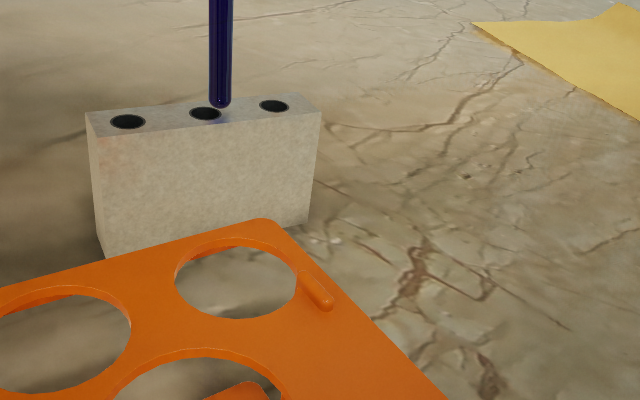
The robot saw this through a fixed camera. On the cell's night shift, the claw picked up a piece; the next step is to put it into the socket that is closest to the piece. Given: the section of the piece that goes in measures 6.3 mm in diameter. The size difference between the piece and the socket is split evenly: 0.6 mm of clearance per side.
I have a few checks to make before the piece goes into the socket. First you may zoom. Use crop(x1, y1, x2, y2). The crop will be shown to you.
crop(150, 10, 290, 150)
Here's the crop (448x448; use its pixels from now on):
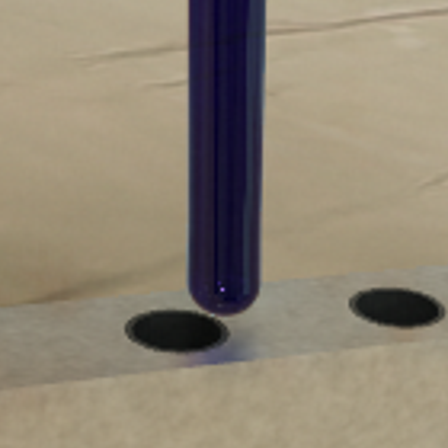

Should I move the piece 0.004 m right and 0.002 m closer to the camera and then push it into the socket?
No. That move goes the wrong way. Move the piece 0.004 m left and 0.002 m closer to the camera. Then push it straight in.

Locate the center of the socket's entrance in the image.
(177, 330)

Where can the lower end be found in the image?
(223, 313)

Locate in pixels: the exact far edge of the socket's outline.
(178, 312)

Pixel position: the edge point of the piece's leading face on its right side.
(255, 314)

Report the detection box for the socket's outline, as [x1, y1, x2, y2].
[132, 312, 221, 350]

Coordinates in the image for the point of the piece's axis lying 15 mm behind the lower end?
(225, 146)

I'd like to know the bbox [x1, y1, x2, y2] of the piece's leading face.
[191, 299, 255, 327]

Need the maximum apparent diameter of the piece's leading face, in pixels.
64

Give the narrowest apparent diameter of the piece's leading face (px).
27

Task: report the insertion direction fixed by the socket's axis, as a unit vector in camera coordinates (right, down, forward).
[-0.12, 0.84, 0.54]

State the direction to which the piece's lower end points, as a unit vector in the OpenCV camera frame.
[-0.10, 0.83, 0.55]

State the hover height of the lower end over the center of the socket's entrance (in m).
0.001

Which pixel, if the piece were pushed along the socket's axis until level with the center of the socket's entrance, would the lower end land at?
(223, 323)
